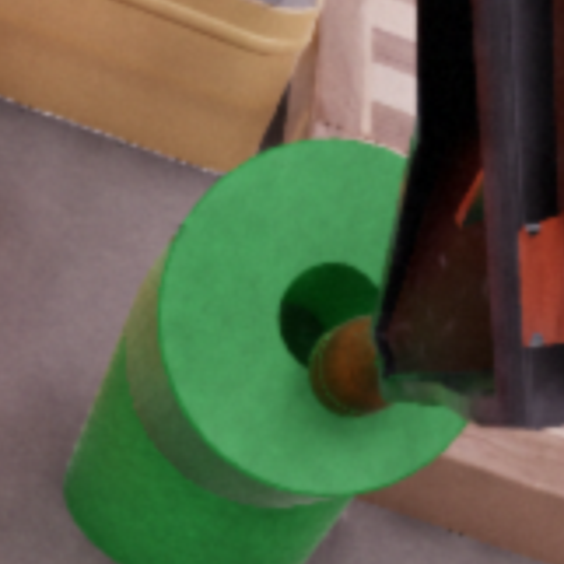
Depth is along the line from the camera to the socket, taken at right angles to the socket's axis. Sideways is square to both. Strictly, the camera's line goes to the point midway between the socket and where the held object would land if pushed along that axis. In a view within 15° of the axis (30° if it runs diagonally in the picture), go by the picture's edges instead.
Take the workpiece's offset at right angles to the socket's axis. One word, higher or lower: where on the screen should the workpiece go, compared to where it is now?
higher
